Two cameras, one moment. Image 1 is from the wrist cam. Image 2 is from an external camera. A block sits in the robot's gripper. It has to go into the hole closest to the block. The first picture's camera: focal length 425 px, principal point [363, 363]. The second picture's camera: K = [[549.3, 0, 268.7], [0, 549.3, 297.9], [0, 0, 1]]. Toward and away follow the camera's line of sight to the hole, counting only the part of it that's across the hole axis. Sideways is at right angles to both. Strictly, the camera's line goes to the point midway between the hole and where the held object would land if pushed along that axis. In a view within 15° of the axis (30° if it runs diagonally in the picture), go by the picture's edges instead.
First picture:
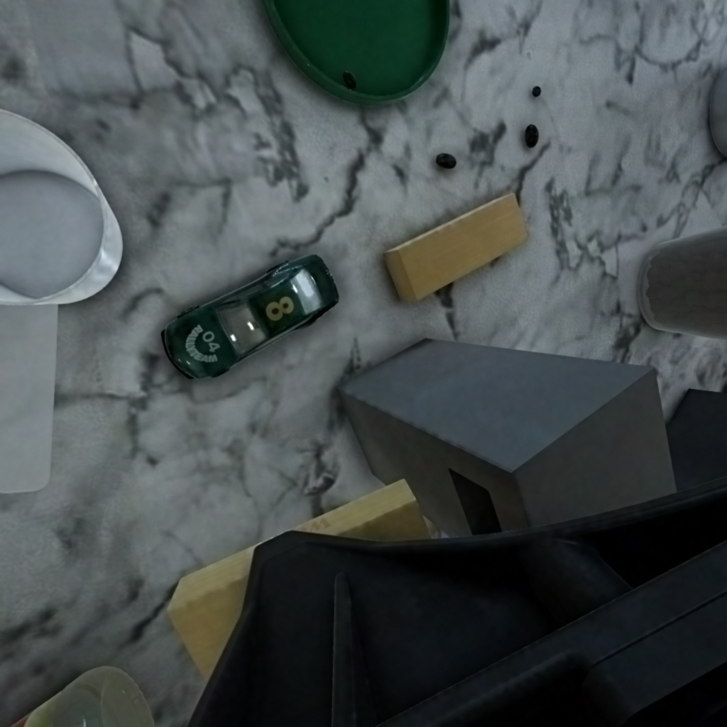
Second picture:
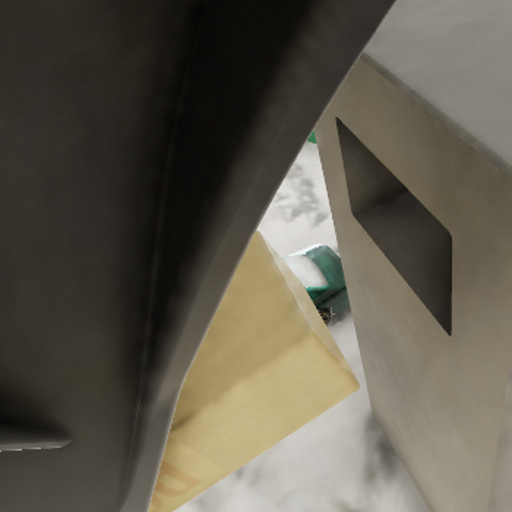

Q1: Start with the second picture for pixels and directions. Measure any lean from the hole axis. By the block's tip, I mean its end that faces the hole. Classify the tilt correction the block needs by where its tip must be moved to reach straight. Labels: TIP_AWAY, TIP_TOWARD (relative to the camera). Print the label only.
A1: TIP_AWAY

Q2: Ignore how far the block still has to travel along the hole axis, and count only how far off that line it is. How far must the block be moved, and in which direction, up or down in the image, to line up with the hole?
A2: 5.4 mm up

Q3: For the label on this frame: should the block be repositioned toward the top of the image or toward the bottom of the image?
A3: Top

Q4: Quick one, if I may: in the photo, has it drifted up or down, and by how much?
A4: Down, 5.4 mm

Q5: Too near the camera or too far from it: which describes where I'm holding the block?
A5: Too far from it.

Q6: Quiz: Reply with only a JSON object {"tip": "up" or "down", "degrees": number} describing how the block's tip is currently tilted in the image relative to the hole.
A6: {"tip": "up", "degrees": 11}

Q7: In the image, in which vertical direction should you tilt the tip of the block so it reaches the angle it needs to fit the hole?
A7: Down
